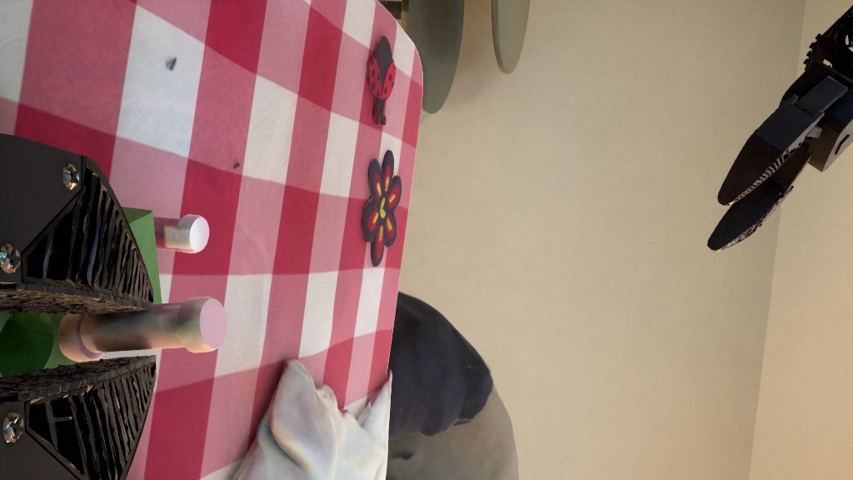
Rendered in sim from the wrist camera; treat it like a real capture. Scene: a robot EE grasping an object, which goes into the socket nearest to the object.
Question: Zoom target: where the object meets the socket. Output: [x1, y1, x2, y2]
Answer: [0, 140, 340, 480]
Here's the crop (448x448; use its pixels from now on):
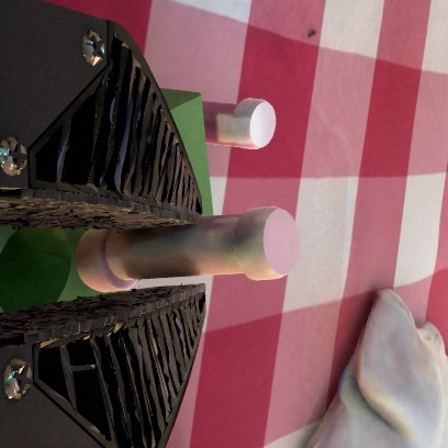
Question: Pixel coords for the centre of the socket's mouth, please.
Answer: x=34, y=269
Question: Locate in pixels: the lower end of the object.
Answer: x=97, y=258
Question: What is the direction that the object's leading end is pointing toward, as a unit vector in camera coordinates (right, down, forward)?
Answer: [-0.95, 0.10, 0.31]
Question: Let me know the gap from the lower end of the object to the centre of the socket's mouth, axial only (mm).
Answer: 3.8 mm
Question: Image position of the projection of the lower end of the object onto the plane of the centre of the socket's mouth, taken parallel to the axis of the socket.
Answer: x=80, y=255
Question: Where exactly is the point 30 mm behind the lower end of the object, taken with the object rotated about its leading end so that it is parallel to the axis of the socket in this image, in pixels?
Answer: x=240, y=283
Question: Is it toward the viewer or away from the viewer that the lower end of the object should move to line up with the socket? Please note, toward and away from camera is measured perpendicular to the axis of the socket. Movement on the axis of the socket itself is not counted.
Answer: toward
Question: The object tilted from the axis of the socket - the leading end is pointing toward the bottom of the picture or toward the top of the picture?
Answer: down
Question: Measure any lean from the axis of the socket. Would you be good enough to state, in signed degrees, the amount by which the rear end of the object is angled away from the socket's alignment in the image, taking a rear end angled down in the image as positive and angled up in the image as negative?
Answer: -12°
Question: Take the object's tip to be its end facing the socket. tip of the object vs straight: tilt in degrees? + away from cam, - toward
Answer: +6°
